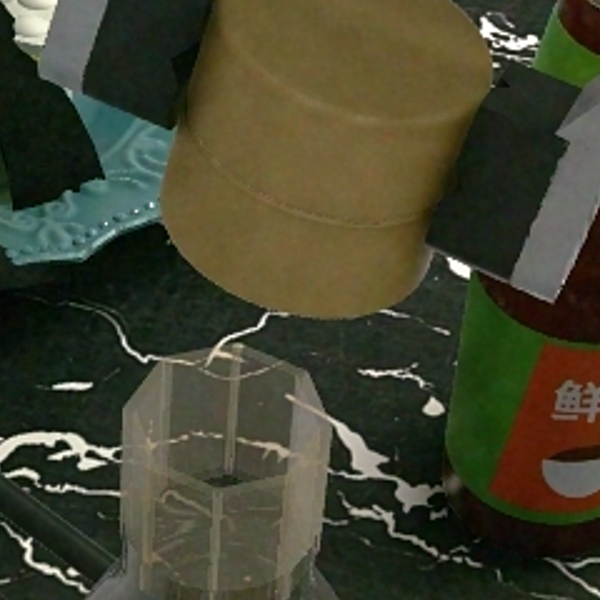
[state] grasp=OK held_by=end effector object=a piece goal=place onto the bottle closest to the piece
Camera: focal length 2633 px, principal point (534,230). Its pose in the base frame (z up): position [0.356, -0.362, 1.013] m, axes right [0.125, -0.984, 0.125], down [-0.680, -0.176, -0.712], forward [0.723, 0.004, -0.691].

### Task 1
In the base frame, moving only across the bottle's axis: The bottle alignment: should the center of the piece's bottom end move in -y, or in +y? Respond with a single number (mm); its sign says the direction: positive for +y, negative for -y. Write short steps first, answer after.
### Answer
Move right ≈ -5.7 mm, along [0.14, -0.99, 0.00]
Move away from the camera ≈ 3.5 mm, along [0.99, 0.14, 0.00]
y: -5.7 × -0.99 + 3.5 × 0.14 = 6.1 mm
Answer: 6.1
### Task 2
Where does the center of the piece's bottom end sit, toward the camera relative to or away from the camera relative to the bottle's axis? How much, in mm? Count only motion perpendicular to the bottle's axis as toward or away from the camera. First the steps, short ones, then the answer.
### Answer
Bottom at (295,227), bottle at (228,418)
Gap along the axis ≈ 35.1 mm
Pushed straight on, it lands at (276,444)
Its miss has a component of 23.1 px toward the camera
Scale that way ≈ 6.54 px/mm
Offset = 23.1 / 6.54 = 3.5 mm
Answer: Toward, 3.5 mm
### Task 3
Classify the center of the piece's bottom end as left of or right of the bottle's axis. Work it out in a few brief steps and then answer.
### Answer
Bottom at (295,227), bottle at (228,418)
Gap along the axis ≈ 35.1 mm
Pushed straight on, it lands at (276,444)
Its miss has a component of 50.0 px right
Scale that way ≈ 8.71 px/mm
Offset = 50.0 / 8.71 = 5.7 mm
Answer: Right
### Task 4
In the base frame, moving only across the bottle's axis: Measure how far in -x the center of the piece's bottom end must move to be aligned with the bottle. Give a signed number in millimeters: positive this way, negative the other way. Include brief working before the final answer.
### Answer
Move right ≈ -5.7 mm, along [0.14, -0.99, 0.00]
Move away from the camera ≈ 3.5 mm, along [0.99, 0.14, 0.00]
x: -5.7 × 0.14 + 3.5 × 0.99 = 2.7 mm
Answer: -2.7
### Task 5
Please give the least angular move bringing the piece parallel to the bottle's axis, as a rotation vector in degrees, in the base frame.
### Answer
[-9, -7, 0]
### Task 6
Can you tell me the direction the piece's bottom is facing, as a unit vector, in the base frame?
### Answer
[-0.12, 0.16, -0.98]
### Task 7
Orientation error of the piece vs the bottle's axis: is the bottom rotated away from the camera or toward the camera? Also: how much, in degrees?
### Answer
Toward, 5°
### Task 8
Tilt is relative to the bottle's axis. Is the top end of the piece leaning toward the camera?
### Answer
No
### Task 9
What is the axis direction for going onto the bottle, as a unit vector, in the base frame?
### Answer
[0.00, 0.00, -1.00]
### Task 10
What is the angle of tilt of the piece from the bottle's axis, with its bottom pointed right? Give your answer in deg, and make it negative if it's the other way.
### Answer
-10
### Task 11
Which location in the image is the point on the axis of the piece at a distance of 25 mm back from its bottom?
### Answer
(354,40)
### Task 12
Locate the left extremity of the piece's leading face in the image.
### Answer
(157,197)
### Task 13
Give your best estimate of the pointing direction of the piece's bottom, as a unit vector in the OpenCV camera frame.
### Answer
[-0.29, 0.75, 0.59]
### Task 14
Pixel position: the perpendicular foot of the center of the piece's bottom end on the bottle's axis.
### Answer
(242,199)
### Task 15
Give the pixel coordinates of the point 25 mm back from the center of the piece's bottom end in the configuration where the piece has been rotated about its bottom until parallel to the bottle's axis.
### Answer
(310,47)
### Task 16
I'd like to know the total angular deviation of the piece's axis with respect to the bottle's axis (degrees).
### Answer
11°
